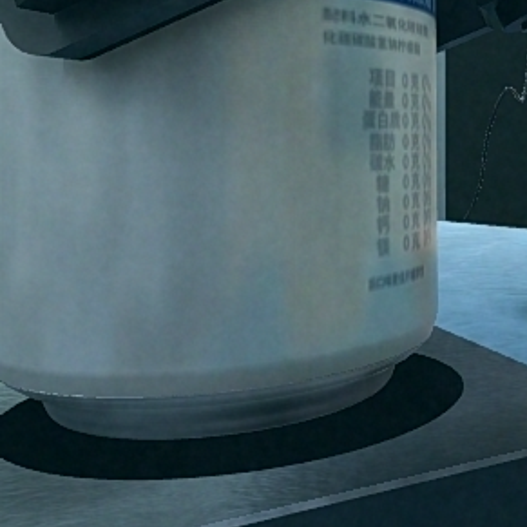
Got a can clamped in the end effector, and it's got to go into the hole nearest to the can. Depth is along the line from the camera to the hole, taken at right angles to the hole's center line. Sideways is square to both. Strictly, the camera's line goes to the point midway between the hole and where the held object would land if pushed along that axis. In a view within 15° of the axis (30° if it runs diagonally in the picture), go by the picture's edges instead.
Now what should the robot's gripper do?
Shift the can 2 mm right and 1 mm towards the camera. Then slide it straight in.
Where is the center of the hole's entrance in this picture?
(247, 395)
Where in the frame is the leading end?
(231, 387)
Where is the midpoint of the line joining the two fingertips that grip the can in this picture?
(198, 20)
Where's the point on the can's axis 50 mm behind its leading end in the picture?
(229, 68)
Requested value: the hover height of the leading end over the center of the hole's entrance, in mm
1 mm
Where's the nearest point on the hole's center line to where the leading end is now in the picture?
(247, 388)
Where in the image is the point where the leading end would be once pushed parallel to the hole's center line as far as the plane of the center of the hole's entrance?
(231, 394)
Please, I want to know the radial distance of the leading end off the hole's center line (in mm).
3 mm
